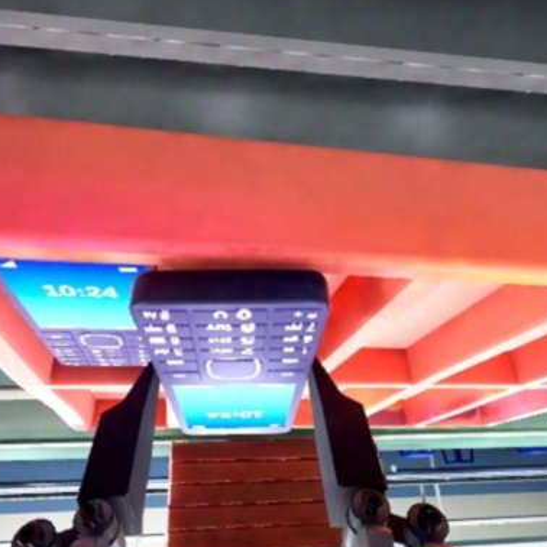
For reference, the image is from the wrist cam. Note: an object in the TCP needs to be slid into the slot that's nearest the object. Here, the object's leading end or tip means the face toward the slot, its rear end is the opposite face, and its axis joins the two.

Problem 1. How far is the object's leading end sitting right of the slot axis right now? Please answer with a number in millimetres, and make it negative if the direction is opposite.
-14.7

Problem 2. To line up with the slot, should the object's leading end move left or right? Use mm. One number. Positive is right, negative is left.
+14.7

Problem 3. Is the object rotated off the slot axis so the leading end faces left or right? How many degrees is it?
1° right

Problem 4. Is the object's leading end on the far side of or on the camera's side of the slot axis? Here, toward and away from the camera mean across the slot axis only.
Camera's side

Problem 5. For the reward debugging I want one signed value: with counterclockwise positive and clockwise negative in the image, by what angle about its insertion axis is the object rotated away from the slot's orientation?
9°

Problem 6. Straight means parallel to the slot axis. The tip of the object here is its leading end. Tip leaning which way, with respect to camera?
Away from the camera.

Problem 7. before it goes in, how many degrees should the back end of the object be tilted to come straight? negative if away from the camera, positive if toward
-7°

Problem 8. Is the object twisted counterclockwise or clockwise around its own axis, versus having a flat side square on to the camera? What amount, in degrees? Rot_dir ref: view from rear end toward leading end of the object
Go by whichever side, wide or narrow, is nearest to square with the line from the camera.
1° counterclockwise
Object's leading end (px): (234, 358)
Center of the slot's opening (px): (269, 346)
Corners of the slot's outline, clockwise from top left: (209, 267), (414, 278), (298, 384), (188, 383)
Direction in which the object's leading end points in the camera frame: [-0.02, -0.84, 0.54]
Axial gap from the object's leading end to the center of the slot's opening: 9.4 mm
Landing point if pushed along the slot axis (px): (234, 336)
